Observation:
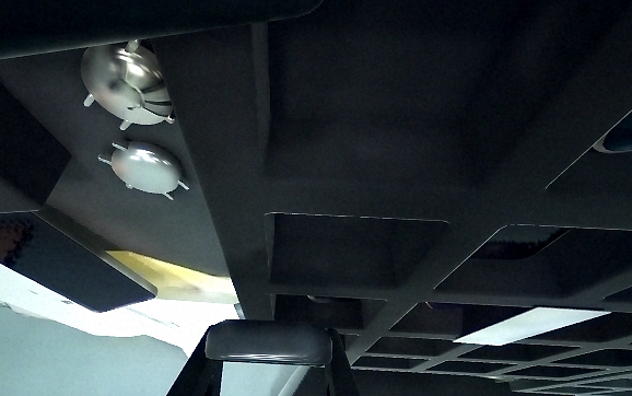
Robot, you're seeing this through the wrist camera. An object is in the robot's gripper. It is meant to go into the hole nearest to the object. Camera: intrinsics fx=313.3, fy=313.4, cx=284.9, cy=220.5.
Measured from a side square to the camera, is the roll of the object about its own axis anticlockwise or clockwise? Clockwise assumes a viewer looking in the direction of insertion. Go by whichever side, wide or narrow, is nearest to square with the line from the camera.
Anticlockwise
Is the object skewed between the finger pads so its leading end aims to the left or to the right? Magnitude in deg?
0°
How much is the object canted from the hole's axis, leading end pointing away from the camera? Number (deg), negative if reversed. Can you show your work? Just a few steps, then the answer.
Leading end at [273, 325]
10 mm back along its center line: [271, 357]
If it were straight, that would be at [271, 356]
The difference has a component of 1.2 px further from the camera
At about 0.65 px/mm, that's 1.2 / 0.65 = 1.8 mm
Its tail end leans asin(1.8 / 10) = 10° that way, so its leading end points nearer to the camera
Answer: -10
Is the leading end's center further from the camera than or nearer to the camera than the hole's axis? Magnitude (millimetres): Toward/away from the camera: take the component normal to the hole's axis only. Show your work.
Leading end at [273, 325], hole at [342, 258]
Gap along the axis ≈ 28.4 mm
Pushed straight in, it lands at [279, 250]
Its miss has a component of 6.8 px nearer to the camera
Scale that way ≈ 1.16 px/mm
Offset = 6.8 / 1.16 = 5.9 mm
Answer: Nearer, 5.9 mm
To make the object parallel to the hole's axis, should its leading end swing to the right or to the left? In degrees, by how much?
0°
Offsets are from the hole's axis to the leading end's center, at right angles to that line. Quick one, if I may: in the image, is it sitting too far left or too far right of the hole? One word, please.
left
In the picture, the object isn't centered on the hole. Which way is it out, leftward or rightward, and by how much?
Leftward, 24.9 mm
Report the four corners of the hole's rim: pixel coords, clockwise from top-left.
[262, 213], [453, 222], [396, 289], [268, 282]
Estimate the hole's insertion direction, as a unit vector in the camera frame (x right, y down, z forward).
[0.05, -0.84, 0.54]
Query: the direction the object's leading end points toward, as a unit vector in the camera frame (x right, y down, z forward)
[0.04, -0.92, 0.39]
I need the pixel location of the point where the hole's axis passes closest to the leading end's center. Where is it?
[346, 332]
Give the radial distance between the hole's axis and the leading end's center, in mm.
25.6 mm
